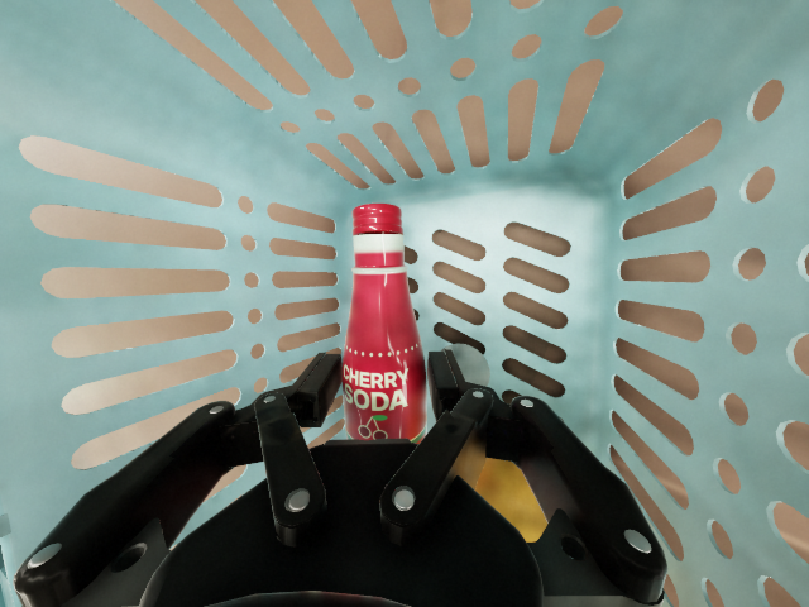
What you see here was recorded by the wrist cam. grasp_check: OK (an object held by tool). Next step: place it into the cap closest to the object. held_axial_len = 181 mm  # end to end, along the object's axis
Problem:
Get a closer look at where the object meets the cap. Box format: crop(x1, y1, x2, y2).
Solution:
crop(240, 140, 510, 410)
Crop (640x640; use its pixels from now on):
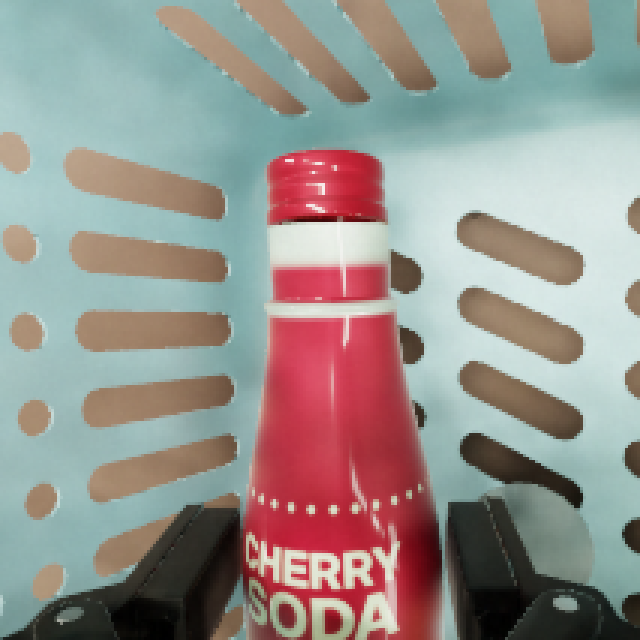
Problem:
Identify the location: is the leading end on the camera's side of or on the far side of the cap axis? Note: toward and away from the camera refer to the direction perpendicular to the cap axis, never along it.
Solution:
Camera's side
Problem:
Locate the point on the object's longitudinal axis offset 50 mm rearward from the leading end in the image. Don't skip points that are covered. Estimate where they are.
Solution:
(337, 427)
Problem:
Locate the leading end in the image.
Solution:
(329, 227)
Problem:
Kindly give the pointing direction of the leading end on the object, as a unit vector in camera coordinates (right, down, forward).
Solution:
[-0.02, -0.98, -0.20]
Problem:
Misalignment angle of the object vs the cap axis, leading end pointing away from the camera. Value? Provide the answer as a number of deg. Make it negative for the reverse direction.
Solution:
-6.7
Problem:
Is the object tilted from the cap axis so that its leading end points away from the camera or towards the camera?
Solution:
Towards
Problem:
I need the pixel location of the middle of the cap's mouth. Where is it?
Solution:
(328, 228)
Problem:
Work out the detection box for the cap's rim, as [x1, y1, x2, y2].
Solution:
[273, 216, 382, 237]
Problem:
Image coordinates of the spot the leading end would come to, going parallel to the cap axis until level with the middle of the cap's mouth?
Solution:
(328, 214)
